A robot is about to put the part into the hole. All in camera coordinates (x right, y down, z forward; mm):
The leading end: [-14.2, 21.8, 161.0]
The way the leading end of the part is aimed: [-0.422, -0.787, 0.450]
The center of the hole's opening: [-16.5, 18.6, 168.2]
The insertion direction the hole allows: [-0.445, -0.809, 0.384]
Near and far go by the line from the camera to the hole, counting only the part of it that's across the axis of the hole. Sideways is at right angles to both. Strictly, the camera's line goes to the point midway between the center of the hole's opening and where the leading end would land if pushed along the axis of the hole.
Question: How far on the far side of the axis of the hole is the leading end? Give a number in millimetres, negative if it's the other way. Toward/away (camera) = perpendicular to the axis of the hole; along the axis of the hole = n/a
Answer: -5.2
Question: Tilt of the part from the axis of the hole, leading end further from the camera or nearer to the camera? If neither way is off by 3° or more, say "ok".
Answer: further
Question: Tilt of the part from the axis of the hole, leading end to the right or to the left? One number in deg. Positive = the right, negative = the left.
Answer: 1
